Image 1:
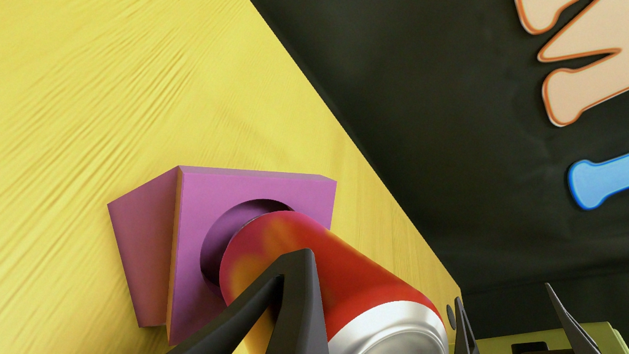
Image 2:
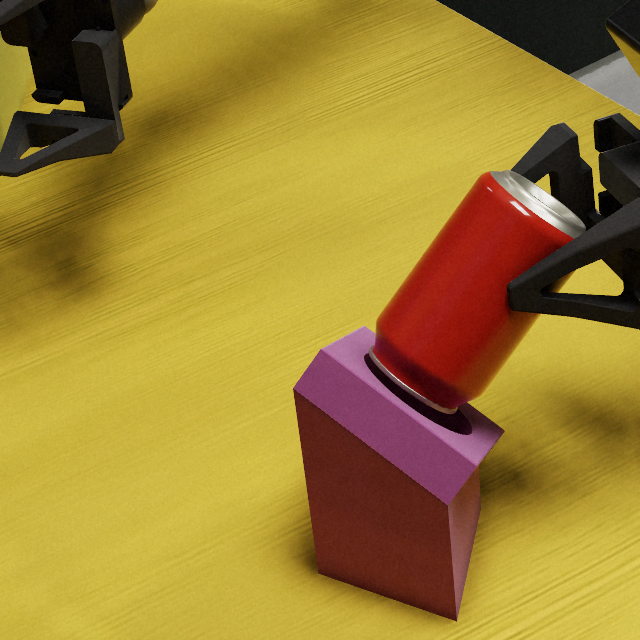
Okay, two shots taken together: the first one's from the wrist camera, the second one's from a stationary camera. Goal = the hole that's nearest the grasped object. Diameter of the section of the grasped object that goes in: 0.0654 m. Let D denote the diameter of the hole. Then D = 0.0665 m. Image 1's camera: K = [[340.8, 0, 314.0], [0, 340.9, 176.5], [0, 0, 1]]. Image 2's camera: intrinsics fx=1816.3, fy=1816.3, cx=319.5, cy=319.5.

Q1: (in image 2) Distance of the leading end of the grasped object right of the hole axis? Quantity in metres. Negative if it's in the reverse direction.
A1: -0.0063
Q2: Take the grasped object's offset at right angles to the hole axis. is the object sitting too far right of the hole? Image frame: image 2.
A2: no
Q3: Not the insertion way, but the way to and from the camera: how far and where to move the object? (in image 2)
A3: 1.2 mm closer to the camera
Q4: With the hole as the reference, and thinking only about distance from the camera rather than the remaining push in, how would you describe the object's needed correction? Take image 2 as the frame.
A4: Closer to the camera
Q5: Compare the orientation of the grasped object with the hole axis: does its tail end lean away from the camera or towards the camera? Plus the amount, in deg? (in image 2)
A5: away, 0.2 degrees
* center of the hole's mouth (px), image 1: [257, 252]
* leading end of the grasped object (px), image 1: [269, 255]
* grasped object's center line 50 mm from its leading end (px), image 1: [303, 296]
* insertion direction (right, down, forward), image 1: [-0.45, -0.19, 0.88]
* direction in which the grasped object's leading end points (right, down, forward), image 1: [-0.44, -0.19, 0.88]
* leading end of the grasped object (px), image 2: [411, 382]
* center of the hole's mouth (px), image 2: [418, 393]
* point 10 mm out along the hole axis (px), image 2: [429, 377]
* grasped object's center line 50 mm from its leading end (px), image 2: [468, 303]
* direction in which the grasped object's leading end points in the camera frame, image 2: [-0.56, 0.80, 0.22]
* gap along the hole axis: 0.0023 m
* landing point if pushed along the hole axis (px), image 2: [408, 385]
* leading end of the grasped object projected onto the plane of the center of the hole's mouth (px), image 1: [267, 253]
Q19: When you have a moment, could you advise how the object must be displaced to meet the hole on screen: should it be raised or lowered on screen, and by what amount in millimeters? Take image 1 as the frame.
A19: Raised, 1.7 mm
